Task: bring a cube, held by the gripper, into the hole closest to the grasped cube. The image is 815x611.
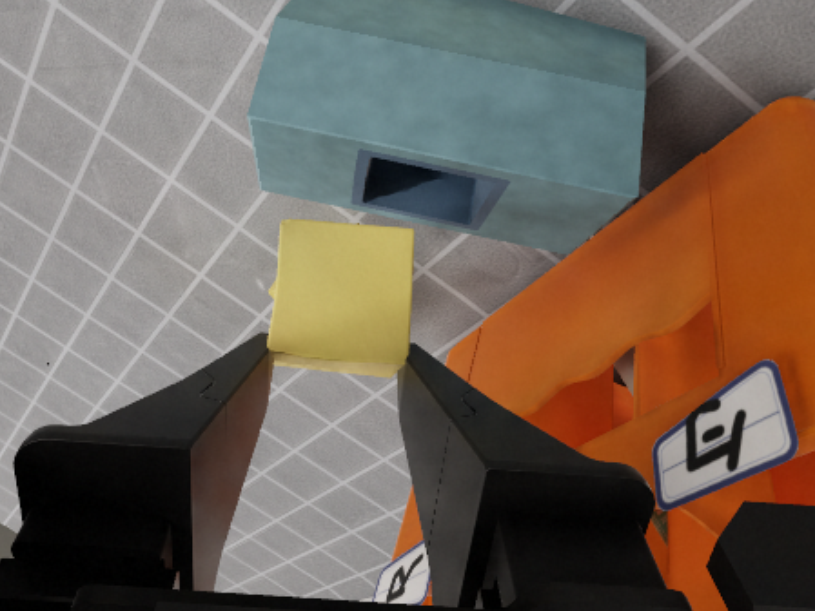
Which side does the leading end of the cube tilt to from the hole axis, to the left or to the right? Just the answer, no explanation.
Left
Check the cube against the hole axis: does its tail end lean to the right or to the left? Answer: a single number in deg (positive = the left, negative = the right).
-8
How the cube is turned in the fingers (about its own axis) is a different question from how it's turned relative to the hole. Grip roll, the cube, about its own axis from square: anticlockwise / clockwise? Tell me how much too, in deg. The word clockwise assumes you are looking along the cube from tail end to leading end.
Clockwise, 2 deg
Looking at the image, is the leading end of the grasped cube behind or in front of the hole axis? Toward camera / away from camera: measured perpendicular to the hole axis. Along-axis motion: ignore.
In front
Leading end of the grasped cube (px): (343, 242)
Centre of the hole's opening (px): (423, 193)
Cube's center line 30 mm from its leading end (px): (336, 349)
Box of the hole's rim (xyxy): [360, 156, 496, 225]
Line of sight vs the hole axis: 67 deg
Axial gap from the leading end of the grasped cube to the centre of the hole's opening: 2.42 cm
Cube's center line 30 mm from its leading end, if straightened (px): (320, 347)
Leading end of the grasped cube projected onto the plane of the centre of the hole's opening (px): (360, 165)
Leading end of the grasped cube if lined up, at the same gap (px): (409, 268)
